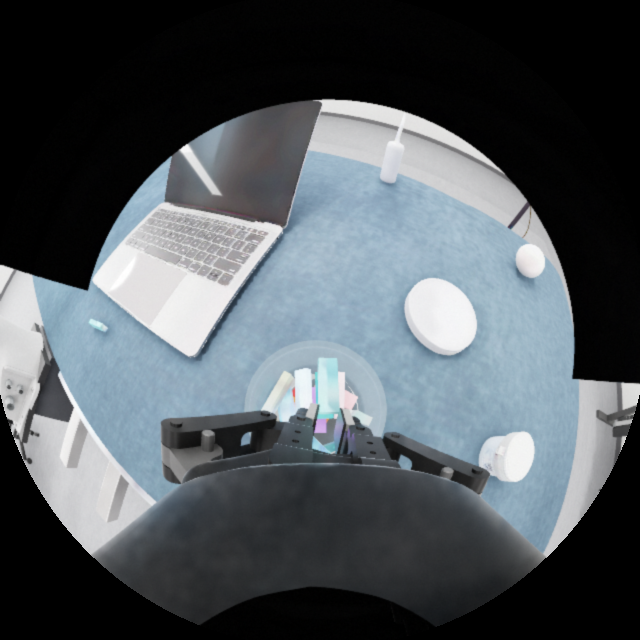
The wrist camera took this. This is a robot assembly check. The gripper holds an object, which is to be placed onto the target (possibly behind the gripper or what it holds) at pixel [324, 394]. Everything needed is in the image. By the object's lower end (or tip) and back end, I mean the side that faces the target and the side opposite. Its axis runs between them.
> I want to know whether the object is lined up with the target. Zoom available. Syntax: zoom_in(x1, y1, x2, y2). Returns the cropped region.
zoom_in(280, 340, 380, 440)
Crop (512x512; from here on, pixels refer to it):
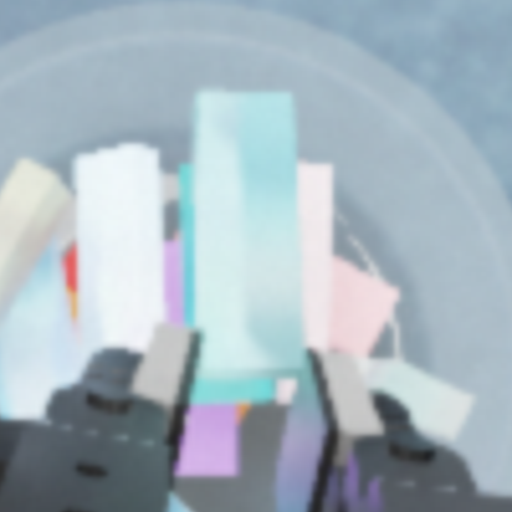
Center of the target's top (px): (225, 280)
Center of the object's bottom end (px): (243, 240)
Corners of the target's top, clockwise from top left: (177, 162), (262, 160), (275, 400), (186, 404)
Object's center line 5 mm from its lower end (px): (247, 230)
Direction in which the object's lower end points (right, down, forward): [-0.10, 0.55, 0.83]
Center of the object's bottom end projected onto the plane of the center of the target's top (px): (231, 268)
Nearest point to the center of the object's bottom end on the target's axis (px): (237, 254)
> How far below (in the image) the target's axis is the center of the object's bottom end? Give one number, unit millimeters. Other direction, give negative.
-2.1
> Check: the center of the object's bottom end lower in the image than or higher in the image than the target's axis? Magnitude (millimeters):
2.1 mm higher
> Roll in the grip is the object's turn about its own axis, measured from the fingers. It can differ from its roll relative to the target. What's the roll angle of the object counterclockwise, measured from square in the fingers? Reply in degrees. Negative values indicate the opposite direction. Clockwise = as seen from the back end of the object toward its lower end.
11
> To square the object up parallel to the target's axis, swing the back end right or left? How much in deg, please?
Can't tell exactly from this view: probably between 25 deg left and 3 deg right. A closer look or another angle would help.
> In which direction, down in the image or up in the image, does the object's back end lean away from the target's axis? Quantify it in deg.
Can't tell exactly from this view: probably between 25 deg up and 4 deg down. A closer look or another angle would help.
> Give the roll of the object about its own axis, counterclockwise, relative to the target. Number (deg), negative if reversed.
-2
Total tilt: 8 deg
